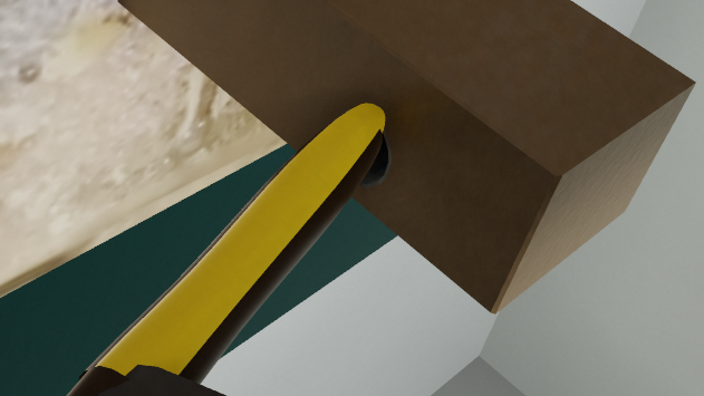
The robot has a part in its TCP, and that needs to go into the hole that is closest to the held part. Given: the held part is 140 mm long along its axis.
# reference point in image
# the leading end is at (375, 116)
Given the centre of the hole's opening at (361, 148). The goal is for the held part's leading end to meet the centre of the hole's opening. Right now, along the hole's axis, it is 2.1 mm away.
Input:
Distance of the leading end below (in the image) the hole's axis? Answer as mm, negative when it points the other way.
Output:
-3.4
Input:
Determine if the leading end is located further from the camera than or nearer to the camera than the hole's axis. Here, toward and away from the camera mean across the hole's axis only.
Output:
nearer
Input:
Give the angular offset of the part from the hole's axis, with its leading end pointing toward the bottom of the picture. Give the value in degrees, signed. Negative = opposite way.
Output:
-14
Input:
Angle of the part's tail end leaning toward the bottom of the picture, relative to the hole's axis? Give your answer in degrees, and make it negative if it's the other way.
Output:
14
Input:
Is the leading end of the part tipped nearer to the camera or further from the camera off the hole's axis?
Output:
further
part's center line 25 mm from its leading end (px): (297, 205)
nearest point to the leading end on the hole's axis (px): (352, 153)
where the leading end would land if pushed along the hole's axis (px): (384, 111)
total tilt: 17 degrees
